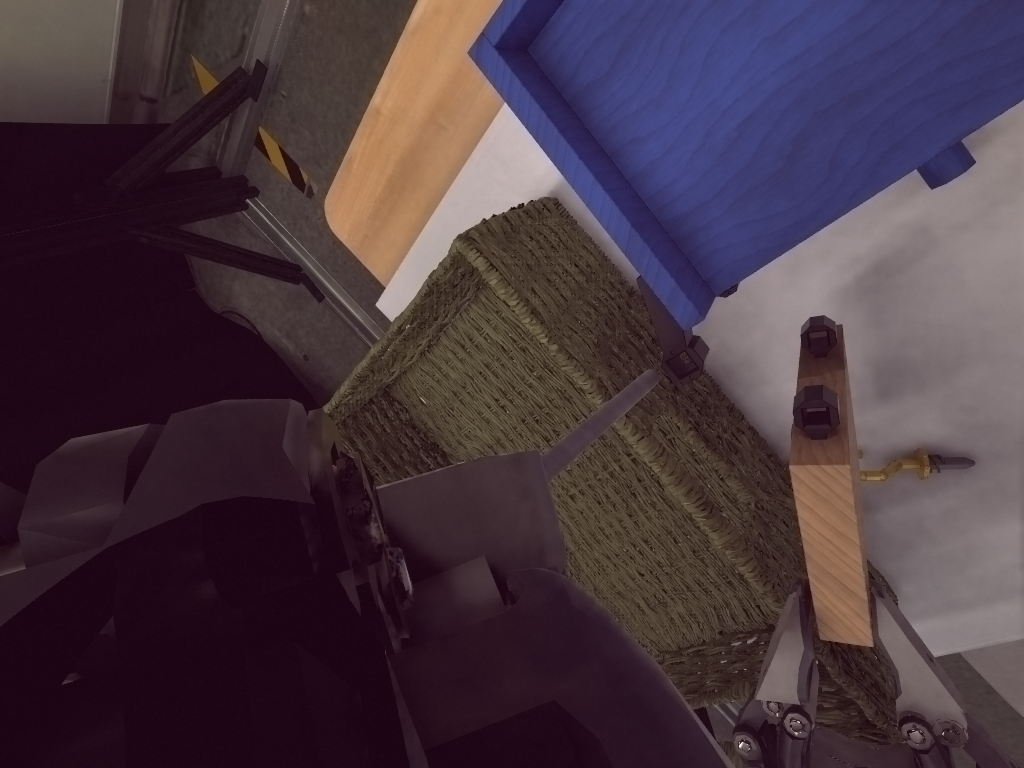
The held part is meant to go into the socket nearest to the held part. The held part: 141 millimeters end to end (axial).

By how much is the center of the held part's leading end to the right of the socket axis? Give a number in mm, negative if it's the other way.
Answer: -6.7
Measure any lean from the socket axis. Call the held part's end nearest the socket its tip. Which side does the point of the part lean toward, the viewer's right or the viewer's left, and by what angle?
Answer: The viewer's right, 8°
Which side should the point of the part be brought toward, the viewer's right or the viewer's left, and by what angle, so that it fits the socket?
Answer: The viewer's left, 8°
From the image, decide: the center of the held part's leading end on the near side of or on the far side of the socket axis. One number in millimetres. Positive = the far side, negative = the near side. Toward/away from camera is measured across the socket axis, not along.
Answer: 6.2
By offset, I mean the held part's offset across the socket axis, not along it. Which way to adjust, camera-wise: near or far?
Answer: Near.
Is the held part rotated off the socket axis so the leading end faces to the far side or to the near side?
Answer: far side
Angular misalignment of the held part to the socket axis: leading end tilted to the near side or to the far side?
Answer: far side
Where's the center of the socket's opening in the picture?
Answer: x=682, y=365
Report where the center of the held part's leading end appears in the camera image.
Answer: x=655, y=374
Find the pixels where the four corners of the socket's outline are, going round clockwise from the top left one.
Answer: x=666, y=361, x=684, y=351, x=698, y=368, x=679, y=378
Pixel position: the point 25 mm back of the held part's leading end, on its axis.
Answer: x=628, y=397
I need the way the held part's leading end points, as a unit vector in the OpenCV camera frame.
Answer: [0.55, -0.31, 0.78]
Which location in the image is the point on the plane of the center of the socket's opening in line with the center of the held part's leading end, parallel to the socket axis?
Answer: x=657, y=370
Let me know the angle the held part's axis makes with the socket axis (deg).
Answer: 10
